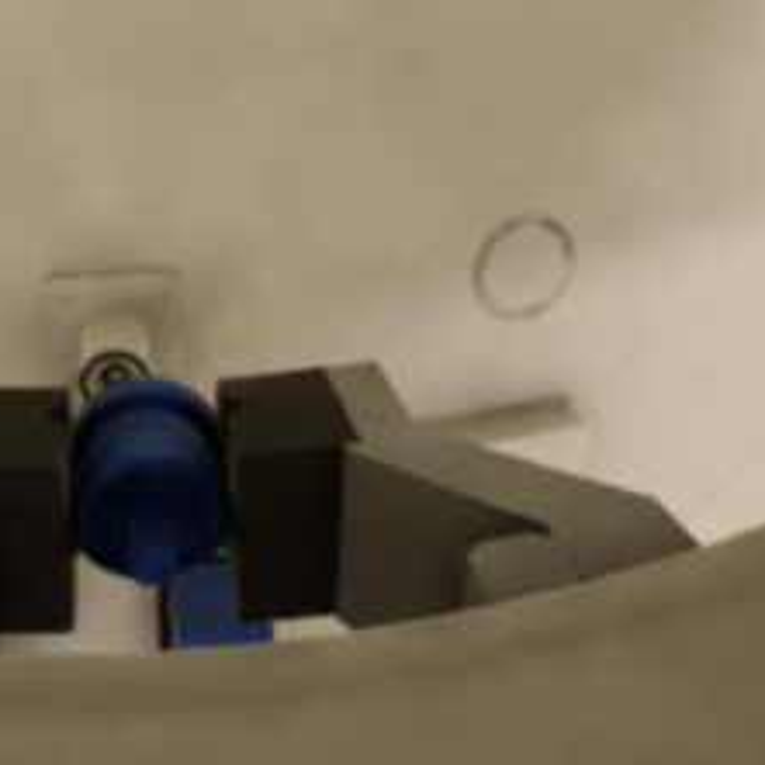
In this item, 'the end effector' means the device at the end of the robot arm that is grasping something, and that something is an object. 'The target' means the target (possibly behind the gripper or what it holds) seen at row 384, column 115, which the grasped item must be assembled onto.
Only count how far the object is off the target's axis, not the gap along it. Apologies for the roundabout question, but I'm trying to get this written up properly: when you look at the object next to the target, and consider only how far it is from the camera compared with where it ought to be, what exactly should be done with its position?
Move it farther from the camera
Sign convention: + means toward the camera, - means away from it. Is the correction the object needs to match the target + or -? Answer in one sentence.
The correction is -.
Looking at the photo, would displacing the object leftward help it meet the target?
Yes
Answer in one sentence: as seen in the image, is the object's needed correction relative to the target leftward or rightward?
Its needed correction is leftward.
